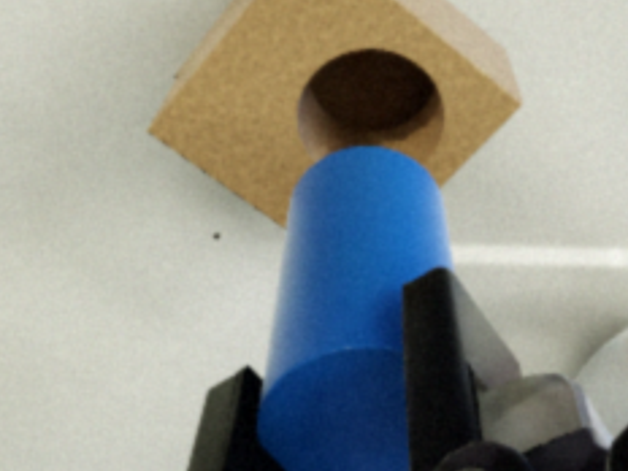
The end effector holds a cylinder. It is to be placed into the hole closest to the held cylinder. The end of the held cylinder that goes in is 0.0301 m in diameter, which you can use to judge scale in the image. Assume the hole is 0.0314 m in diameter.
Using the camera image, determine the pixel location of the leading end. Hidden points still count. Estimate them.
[366, 215]
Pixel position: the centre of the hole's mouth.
[370, 119]
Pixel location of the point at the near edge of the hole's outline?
[373, 48]
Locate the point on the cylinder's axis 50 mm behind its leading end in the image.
[365, 395]
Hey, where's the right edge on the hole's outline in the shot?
[445, 122]
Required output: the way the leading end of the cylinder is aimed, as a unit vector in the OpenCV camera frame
[-0.02, -0.43, 0.90]
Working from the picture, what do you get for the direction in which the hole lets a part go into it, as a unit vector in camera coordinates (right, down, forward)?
[-0.01, -0.42, 0.91]
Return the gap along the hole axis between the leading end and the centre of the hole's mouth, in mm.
25 mm
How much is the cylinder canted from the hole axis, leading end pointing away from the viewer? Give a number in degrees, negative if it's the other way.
0
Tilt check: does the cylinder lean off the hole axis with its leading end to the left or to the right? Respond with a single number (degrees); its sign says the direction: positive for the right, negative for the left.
-1
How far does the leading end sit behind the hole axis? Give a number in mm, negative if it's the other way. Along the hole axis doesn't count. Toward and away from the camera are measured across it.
+9
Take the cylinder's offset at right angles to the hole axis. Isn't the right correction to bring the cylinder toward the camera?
Yes
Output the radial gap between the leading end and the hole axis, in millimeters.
9 mm
